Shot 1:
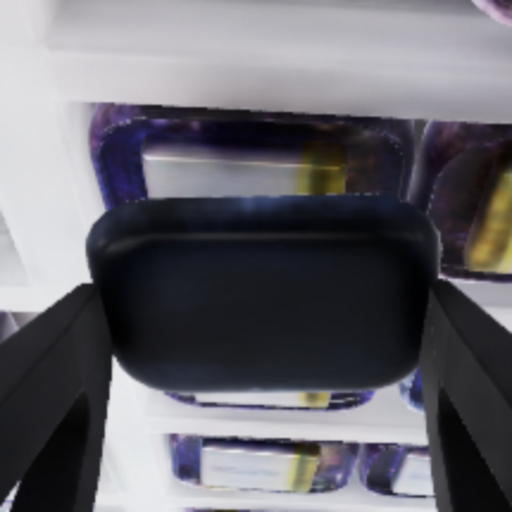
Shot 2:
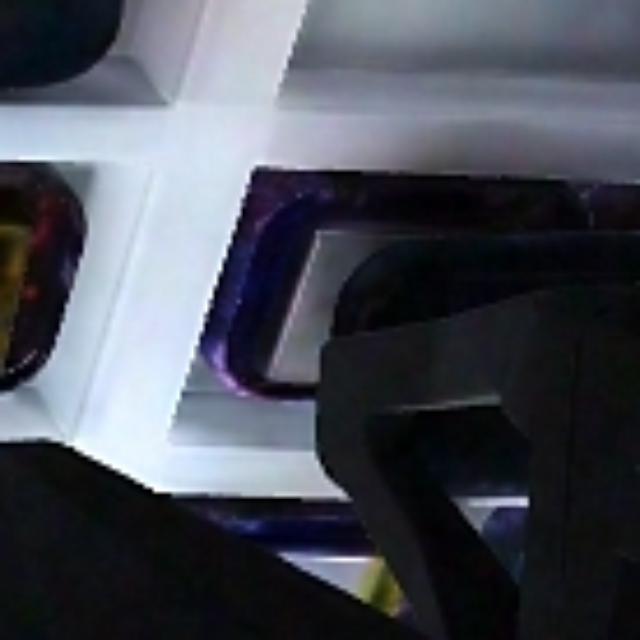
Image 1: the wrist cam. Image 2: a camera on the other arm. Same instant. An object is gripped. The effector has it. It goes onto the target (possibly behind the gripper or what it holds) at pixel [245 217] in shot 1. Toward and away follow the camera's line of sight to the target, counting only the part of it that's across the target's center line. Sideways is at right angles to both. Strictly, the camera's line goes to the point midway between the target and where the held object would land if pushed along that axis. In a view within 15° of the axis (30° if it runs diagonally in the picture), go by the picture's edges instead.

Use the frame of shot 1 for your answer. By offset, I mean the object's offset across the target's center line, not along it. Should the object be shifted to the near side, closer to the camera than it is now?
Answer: No

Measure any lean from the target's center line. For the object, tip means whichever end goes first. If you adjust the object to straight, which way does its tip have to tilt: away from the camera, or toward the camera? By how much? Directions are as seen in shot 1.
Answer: Toward the camera, 11 degrees

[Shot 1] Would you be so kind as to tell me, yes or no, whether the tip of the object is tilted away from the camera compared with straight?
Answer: Yes

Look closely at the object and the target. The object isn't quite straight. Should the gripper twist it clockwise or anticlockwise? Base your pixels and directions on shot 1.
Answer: clockwise

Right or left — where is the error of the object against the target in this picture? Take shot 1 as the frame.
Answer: Right

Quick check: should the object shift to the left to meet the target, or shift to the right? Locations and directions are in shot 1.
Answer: It should shift to the left.
